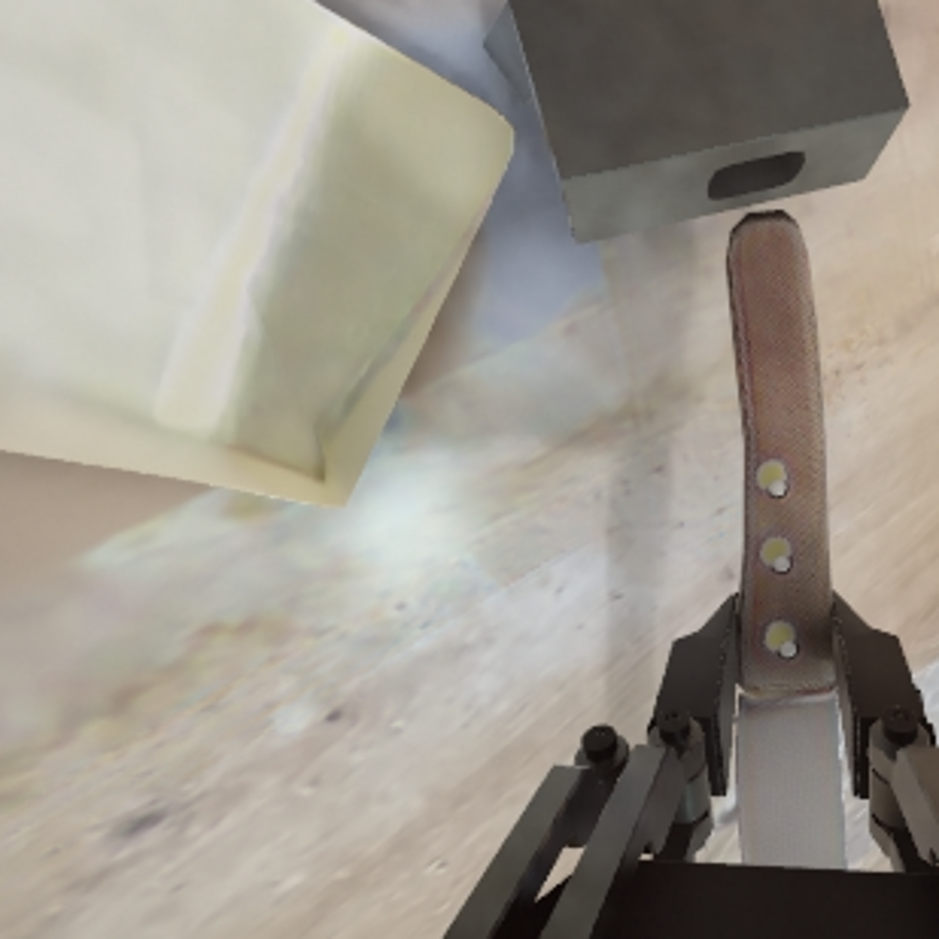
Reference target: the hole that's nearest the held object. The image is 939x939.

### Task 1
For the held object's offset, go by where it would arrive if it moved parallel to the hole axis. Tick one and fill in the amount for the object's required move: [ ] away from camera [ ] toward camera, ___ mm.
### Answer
Toward camera, 3.1 mm
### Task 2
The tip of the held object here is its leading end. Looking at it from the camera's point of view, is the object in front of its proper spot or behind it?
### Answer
behind
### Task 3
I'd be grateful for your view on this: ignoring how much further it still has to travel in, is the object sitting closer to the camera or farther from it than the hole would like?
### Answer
farther
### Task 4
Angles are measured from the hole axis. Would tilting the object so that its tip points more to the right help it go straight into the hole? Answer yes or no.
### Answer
no
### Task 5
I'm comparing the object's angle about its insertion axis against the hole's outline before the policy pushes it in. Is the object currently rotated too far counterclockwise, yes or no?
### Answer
Yes.
